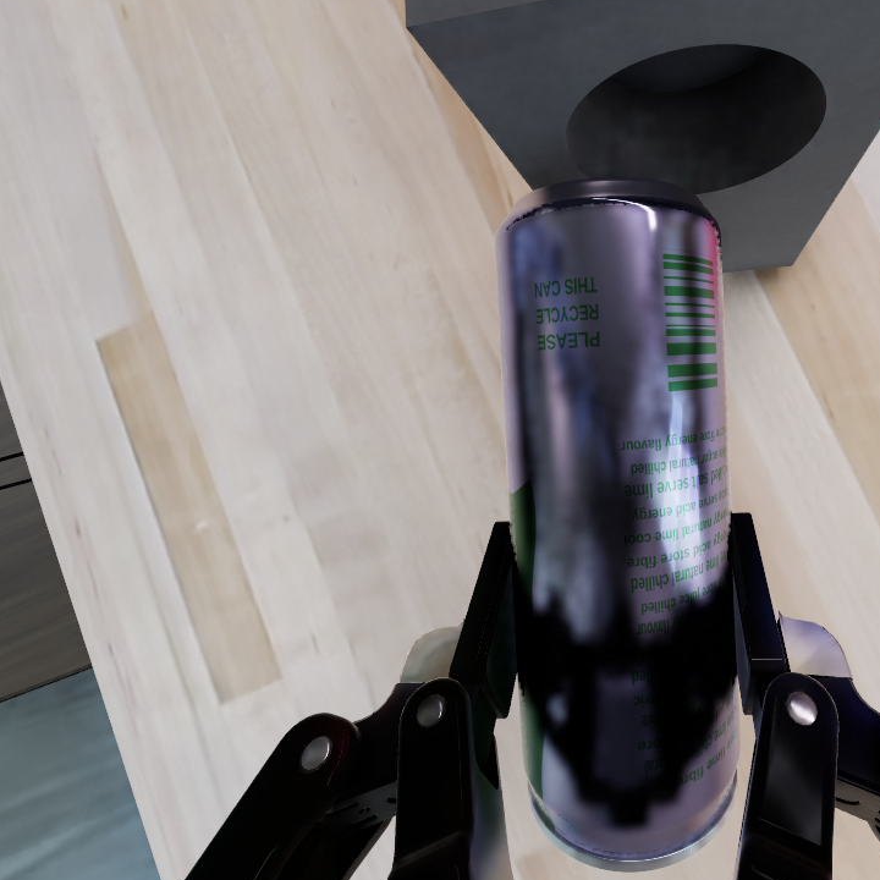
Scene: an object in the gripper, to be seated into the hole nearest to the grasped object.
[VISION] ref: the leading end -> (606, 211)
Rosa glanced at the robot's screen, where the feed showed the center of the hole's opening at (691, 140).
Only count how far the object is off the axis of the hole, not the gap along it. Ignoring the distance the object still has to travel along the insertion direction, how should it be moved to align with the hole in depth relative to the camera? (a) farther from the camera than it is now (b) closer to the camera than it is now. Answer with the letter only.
b

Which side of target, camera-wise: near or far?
Far.

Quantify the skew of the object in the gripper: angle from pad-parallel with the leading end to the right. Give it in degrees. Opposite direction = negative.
0

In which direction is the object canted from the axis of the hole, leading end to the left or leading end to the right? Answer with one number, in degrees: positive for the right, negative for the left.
1

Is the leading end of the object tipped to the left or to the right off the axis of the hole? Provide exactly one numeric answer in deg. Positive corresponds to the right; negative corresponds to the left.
1

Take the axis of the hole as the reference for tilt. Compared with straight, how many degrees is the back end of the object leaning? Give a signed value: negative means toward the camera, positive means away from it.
+5°

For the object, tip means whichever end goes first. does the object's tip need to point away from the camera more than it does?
yes

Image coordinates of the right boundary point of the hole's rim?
(819, 127)

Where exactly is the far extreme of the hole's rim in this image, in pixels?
(685, 195)

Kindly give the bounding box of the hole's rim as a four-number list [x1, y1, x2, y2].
[565, 44, 826, 196]

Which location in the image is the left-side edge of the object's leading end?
(513, 218)

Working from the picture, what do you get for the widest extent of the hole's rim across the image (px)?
265

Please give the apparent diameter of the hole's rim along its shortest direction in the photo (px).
146

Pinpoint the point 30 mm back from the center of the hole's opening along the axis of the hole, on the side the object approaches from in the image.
(700, 275)

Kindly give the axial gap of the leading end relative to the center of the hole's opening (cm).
1.06

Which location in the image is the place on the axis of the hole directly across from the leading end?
(694, 187)

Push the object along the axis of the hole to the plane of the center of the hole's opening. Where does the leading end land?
(604, 168)
